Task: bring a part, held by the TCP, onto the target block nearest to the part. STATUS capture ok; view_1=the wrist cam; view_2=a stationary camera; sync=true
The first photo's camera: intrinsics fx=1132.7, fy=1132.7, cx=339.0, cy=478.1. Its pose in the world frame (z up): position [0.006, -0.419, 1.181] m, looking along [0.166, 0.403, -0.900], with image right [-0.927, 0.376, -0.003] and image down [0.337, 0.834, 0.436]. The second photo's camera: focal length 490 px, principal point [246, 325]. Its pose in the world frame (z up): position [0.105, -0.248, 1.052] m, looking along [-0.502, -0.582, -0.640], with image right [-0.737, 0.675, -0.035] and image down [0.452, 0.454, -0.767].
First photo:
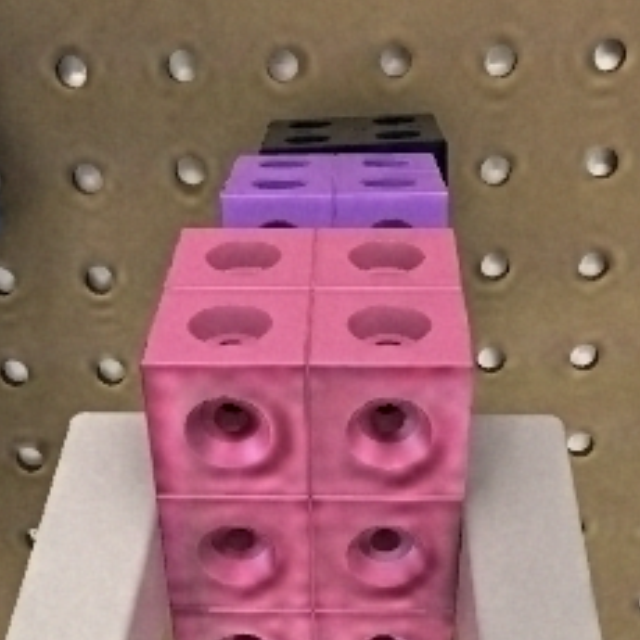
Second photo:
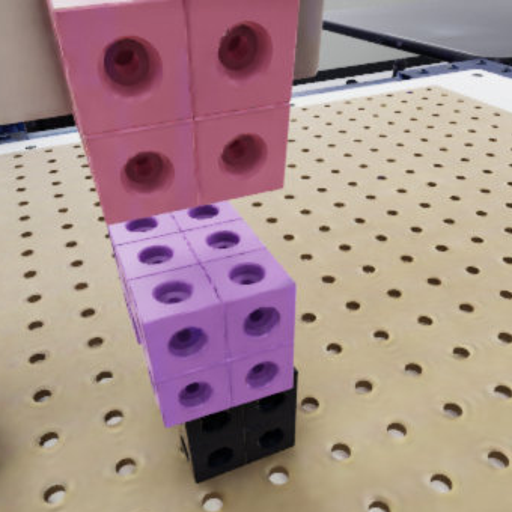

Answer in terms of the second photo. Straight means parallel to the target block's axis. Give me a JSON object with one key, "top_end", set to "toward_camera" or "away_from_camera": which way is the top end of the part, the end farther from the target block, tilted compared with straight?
{"top_end": "toward_camera"}
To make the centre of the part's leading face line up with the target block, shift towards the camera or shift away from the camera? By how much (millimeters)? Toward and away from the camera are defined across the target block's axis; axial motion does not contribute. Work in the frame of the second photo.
2.1 mm towards
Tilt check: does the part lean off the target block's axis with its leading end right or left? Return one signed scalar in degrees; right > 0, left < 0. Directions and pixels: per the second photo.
-1
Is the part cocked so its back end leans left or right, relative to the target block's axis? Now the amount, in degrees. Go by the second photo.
1° right
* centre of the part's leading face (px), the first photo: [320, 398]
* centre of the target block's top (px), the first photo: [335, 351]
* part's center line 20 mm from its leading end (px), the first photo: [316, 470]
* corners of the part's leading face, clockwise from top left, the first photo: [181, 226], [453, 227], [435, 541], [210, 540]
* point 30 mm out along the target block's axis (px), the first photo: [334, 412]
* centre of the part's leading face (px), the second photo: [165, 140]
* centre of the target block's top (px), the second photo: [190, 246]
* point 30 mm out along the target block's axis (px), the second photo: [177, 143]
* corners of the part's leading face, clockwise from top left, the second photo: [68, 100], [205, 80], [284, 189], [107, 227]
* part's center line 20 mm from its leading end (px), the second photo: [155, 56]
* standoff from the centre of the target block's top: 30.5 mm
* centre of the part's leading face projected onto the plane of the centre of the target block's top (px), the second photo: [179, 244]
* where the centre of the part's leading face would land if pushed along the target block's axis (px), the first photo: [323, 338]
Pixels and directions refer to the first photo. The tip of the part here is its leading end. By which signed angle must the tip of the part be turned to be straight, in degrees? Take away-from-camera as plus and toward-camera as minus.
+10°
